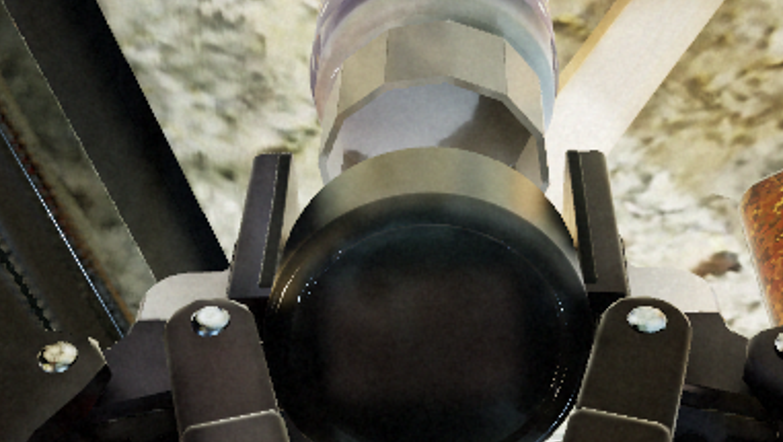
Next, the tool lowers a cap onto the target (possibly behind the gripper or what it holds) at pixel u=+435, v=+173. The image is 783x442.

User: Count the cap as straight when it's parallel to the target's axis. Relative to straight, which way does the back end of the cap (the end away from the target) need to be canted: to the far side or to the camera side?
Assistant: Far side
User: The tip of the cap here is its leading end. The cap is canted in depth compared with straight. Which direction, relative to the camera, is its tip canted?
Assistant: Away from the camera
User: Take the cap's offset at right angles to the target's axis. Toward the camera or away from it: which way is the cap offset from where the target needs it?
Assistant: Toward
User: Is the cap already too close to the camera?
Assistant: Yes
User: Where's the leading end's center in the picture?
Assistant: (432, 284)
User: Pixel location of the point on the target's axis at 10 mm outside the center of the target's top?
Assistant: (434, 210)
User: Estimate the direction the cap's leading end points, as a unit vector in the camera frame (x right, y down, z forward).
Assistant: [0.00, -0.40, 0.92]
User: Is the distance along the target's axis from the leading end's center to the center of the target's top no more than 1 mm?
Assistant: No
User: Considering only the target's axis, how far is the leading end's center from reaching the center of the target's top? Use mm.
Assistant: 30.7 mm
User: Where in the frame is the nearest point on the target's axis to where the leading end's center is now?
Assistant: (432, 296)
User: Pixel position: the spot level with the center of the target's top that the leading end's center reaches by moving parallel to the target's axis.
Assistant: (435, 162)
